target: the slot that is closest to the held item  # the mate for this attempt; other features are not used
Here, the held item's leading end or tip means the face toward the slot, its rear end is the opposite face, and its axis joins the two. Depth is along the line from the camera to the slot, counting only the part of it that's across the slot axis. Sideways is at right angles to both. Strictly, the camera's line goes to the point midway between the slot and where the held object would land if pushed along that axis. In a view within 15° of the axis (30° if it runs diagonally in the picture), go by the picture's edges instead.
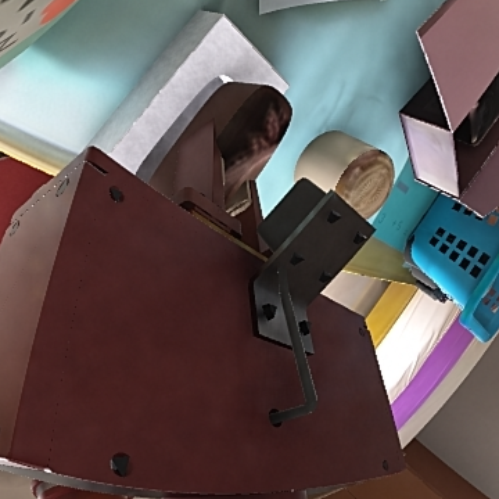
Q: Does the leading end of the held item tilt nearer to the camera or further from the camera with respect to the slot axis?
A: further
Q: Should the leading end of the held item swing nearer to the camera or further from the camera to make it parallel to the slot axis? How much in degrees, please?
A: 8 degrees nearer
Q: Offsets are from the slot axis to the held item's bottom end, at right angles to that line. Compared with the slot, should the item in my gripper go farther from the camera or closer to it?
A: It should go closer to the camera.
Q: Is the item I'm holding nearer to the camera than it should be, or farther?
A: It's farther than it should be.
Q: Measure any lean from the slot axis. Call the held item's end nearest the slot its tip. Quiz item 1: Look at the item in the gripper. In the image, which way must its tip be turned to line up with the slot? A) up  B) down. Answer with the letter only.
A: A
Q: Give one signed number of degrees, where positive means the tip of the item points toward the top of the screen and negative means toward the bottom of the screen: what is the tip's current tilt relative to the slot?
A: -6
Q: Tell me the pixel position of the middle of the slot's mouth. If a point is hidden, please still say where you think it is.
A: (189, 139)
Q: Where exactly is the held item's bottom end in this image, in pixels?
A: (201, 148)
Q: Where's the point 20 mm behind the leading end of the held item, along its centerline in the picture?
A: (217, 156)
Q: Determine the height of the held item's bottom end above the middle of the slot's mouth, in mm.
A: 11.2
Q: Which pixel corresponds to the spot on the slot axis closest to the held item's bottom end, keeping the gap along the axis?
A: (197, 147)
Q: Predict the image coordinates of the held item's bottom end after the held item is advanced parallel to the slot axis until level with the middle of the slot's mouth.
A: (192, 141)
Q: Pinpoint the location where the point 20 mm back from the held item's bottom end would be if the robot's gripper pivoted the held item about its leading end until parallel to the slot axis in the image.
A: (218, 163)
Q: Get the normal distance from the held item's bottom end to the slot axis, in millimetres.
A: 2.2
